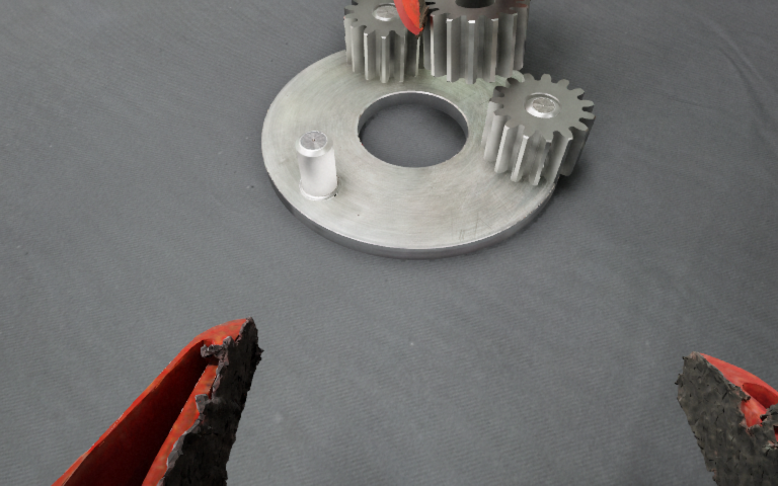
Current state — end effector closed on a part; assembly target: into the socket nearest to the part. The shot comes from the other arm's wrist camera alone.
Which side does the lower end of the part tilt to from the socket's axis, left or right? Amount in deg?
Right, 6°

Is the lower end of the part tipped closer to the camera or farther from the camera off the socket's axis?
Closer

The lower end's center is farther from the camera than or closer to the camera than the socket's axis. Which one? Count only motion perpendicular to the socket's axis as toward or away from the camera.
Farther

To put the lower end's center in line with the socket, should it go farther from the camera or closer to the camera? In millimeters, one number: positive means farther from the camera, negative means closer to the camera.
-13.6

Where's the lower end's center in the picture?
[473, 62]

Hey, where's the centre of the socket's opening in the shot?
[412, 126]

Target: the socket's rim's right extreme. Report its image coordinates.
[468, 131]

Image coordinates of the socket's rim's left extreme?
[357, 122]

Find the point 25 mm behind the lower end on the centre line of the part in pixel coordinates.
[475, 1]

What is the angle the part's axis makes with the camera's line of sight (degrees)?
66°

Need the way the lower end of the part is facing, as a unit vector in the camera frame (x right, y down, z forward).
[0.07, 0.74, 0.67]

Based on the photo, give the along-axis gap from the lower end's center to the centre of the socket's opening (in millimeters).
27.2 mm

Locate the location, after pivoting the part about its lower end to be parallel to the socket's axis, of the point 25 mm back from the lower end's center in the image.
[481, 7]

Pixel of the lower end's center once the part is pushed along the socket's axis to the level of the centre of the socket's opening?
[465, 111]

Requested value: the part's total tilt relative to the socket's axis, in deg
12°
